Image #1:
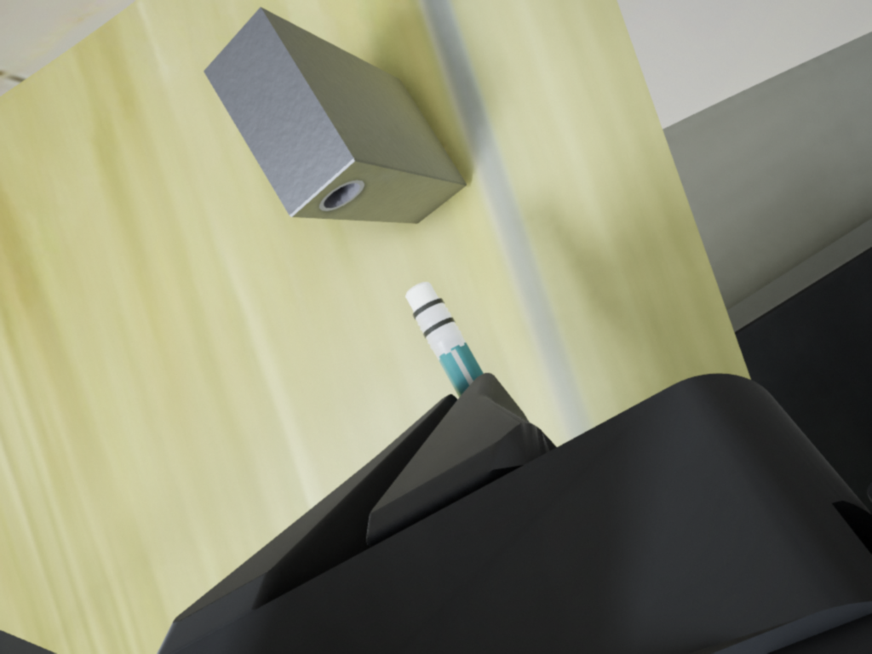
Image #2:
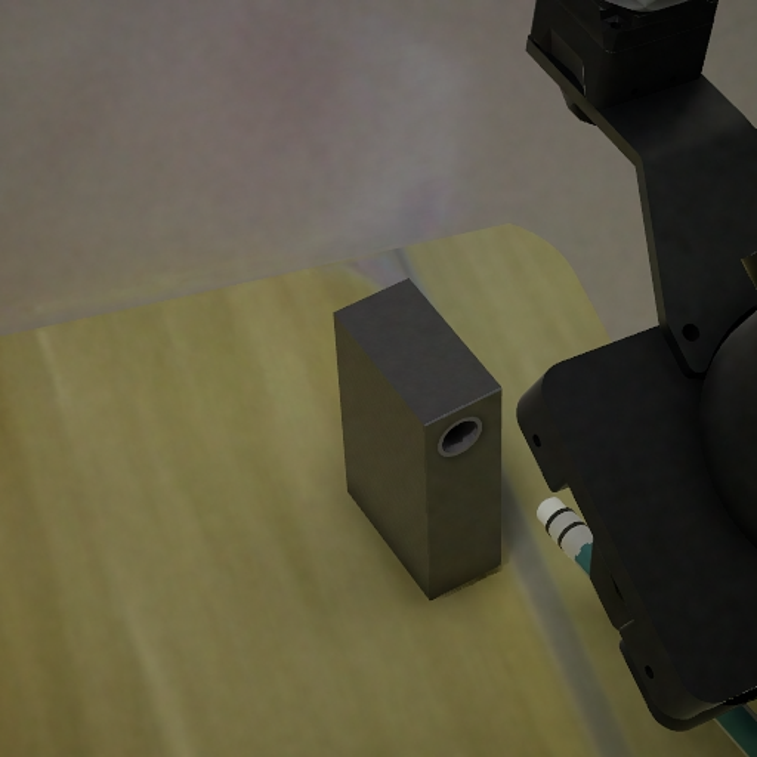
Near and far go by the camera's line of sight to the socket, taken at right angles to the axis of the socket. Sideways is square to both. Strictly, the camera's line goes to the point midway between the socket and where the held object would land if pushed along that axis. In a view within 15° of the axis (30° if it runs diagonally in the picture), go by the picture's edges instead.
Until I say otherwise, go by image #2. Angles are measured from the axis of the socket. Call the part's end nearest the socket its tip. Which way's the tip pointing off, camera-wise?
Away from the camera.
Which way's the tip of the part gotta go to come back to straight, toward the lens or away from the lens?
Toward
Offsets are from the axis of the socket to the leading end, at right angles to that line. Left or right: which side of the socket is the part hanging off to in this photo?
right
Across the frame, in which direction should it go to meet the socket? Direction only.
left
